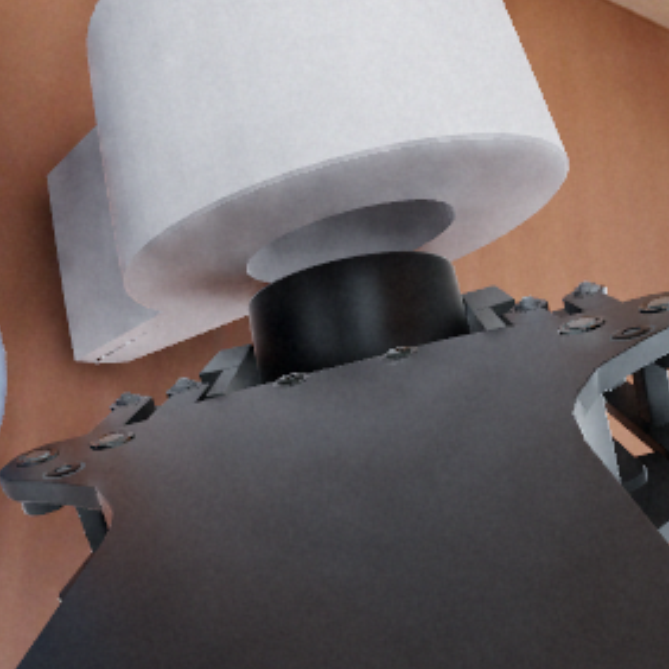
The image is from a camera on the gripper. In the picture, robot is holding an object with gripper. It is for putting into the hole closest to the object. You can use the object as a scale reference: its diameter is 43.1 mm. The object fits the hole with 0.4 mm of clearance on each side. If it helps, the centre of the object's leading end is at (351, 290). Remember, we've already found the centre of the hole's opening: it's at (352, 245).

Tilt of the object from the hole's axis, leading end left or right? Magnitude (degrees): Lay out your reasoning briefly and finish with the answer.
Leading end at (351, 290)
10 mm back along its center line: (360, 336)
If it were straight, that would be at (364, 335)
The difference has a component of 3.2 px left
At about 4.95 px/mm, that's 3.2 / 4.95 = 0.6 mm
Its back end leans asin(0.6 / 10) = 3° that way, so its leading end points right
So: Right, 3 deg

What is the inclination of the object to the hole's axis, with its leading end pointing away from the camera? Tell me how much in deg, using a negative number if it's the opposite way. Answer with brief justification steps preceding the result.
If it were straight, the object would be seen about 77° from end-on
It's seen about 73° from end-on
Its back end leans 77 - 73 = 4° towards the camera, so its leading end points away from the camera
So: 4

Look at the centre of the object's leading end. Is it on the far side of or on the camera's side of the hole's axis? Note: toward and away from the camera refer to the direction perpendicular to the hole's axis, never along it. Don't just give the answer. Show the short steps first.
Leading end at (351, 290), hole at (352, 245)
Gap along the axis ≈ 7.8 mm
Pushed straight in, it lands at (341, 255)
Its miss has a component of 6.6 px away from the camera
Scale that way ≈ 1.32 px/mm
Offset = 6.6 / 1.32 = 5.0 mm
So: Far side
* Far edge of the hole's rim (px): (359, 270)
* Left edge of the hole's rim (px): (248, 274)
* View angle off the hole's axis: 74 deg
